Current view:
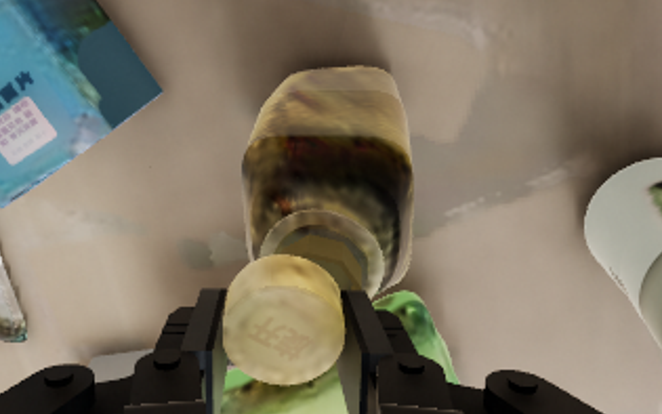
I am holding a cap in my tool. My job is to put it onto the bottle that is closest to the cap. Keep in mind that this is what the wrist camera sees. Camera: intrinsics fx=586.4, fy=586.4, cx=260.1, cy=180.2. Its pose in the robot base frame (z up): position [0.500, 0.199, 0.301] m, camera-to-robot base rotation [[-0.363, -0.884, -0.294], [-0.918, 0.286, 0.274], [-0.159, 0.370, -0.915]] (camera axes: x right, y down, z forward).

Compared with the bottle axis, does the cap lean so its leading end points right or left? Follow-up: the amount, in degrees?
9° left
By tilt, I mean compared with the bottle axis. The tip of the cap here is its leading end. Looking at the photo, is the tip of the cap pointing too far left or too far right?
It's pointing too far left.
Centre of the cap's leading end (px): [283, 303]
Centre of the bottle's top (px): [315, 293]
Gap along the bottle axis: 5.7 mm
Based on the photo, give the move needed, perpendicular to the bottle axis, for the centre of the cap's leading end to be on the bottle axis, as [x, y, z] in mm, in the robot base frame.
[-2.8, -7.4, 0.0]
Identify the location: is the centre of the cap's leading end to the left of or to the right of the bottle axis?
Left
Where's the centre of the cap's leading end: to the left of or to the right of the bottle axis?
Left
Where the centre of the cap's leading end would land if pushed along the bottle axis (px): [285, 291]
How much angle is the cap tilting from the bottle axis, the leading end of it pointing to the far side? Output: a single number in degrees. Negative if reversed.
2
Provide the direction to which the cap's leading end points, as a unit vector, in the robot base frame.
[0.04, 0.16, -0.99]
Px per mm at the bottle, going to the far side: 3.2
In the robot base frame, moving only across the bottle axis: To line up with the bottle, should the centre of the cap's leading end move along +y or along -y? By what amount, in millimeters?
7.4 mm -y
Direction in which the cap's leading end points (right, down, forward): [-0.01, -0.36, 0.93]
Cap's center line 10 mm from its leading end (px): [284, 326]
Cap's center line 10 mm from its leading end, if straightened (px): [278, 326]
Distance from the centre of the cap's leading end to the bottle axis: 7.9 mm
